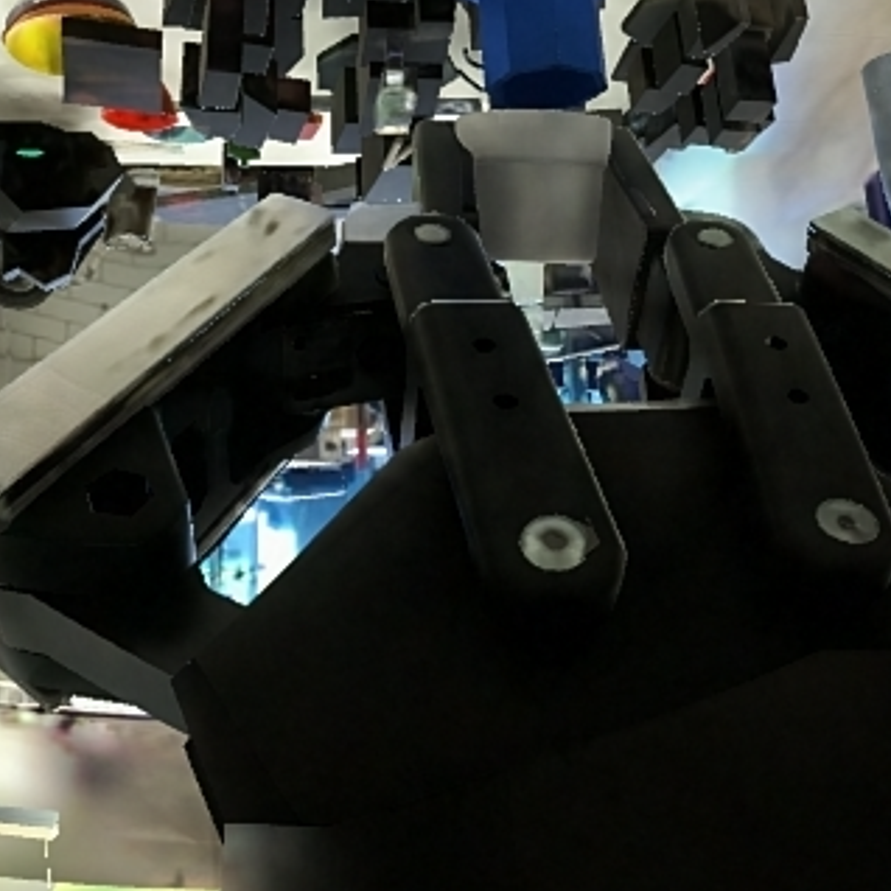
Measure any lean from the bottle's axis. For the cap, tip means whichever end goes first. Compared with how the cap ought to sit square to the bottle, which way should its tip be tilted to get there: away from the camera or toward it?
Away from the camera
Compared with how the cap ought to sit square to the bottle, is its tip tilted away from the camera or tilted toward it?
Toward it
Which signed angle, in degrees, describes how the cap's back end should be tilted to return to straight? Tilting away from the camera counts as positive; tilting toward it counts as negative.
-13.1°
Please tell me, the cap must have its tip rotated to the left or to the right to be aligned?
To the left.
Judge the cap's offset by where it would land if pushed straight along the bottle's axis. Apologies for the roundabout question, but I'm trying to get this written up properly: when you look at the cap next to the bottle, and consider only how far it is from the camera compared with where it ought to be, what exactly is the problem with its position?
It's too far from the camera
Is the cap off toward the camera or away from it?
away
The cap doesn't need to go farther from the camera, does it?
No, it doesn't.
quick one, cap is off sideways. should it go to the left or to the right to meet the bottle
to the right
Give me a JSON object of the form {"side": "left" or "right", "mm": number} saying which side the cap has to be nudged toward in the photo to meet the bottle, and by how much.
{"side": "right", "mm": 3}
